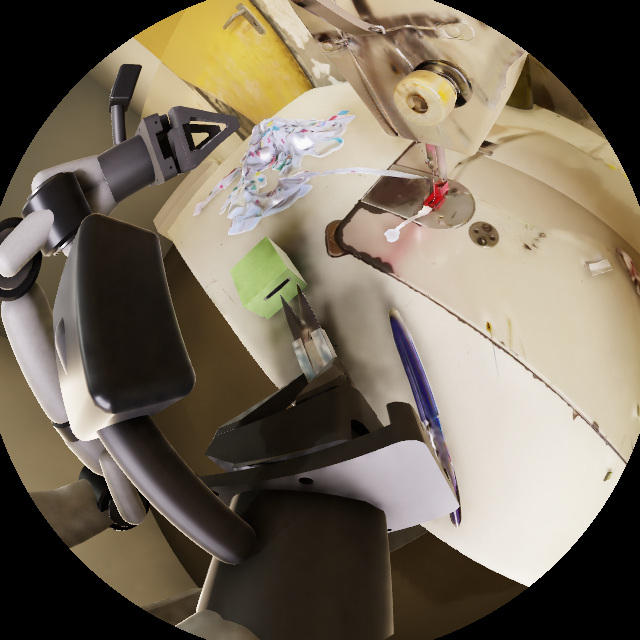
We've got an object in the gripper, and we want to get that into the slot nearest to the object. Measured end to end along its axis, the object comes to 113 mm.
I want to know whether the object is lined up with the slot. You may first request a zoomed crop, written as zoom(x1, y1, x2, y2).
zoom(210, 240, 370, 400)
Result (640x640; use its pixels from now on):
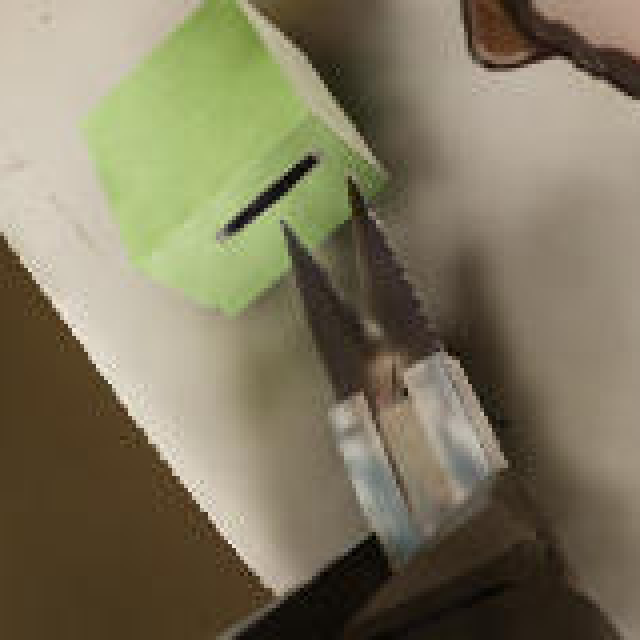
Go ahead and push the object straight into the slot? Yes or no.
No. Swing the object's rear end 7° to the right and 11° nearer to the camera, pivoting on its leading end. Shift the object 7.6 mm to the left and 2.1 mm further from the camera. Then push it straight in.
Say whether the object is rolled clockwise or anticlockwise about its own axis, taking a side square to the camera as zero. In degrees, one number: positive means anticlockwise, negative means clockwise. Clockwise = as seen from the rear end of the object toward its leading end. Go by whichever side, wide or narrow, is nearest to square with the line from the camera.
21
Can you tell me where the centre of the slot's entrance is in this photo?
[270, 196]
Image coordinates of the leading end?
[314, 194]
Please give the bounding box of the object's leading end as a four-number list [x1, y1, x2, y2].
[278, 170, 351, 218]
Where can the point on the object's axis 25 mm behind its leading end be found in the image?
[360, 305]
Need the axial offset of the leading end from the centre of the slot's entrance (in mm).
7.1
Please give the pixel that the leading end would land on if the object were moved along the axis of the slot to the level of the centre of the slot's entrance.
[300, 171]
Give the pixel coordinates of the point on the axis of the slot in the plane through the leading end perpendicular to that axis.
[283, 220]
